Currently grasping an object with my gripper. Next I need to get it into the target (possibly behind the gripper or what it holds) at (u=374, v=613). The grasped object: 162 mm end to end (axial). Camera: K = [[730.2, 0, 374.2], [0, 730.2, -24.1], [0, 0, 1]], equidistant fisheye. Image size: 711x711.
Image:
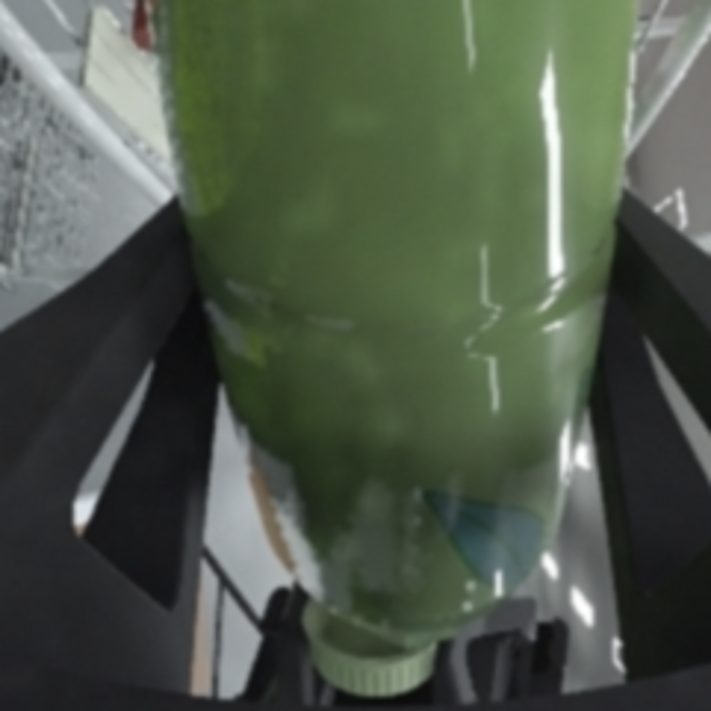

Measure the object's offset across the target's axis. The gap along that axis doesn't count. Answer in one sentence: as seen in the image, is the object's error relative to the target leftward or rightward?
Its error is rightward.
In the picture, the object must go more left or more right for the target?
More left
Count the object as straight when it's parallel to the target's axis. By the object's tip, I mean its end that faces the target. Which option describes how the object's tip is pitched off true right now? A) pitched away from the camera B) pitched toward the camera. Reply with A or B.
A
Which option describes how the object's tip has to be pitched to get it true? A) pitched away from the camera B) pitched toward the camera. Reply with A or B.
B
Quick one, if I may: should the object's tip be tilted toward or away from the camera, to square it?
Toward
